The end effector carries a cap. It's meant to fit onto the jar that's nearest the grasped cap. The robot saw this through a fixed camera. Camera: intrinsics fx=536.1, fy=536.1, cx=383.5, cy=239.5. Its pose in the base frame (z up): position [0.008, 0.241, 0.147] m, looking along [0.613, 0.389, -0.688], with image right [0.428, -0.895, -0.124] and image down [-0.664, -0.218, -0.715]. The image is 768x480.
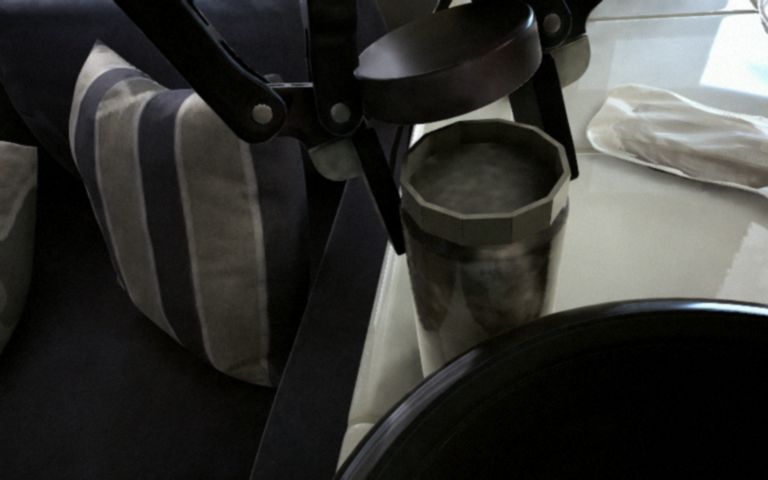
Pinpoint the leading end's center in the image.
(450, 79)
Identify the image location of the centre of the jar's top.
(482, 163)
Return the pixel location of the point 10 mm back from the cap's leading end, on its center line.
(439, 40)
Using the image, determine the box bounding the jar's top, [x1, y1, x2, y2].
[400, 118, 569, 219]
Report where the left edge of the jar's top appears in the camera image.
(399, 167)
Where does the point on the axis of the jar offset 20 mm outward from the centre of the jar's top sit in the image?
(482, 84)
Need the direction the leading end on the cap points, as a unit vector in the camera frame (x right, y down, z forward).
[0.33, 0.76, 0.57]
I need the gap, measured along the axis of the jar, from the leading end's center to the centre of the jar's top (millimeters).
9.6
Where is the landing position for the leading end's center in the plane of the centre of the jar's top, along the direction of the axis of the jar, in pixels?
(451, 113)
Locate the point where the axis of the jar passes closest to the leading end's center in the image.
(482, 127)
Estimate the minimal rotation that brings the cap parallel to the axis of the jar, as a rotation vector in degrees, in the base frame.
[14, -1, 0]
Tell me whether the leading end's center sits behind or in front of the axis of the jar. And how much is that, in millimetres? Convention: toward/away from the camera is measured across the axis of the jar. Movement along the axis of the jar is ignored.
22.7 mm behind
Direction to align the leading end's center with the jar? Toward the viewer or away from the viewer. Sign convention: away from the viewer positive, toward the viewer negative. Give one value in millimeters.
-22.7
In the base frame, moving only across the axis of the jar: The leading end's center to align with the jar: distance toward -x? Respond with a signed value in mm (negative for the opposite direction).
+18.9
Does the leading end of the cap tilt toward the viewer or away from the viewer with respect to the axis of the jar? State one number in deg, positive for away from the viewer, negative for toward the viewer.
-6
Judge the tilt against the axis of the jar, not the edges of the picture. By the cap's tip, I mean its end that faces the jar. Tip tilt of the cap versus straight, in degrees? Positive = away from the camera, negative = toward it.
-6°
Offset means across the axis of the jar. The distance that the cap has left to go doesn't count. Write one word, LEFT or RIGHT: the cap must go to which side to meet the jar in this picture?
RIGHT
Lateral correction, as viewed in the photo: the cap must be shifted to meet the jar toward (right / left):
Right
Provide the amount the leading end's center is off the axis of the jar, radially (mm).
23.8
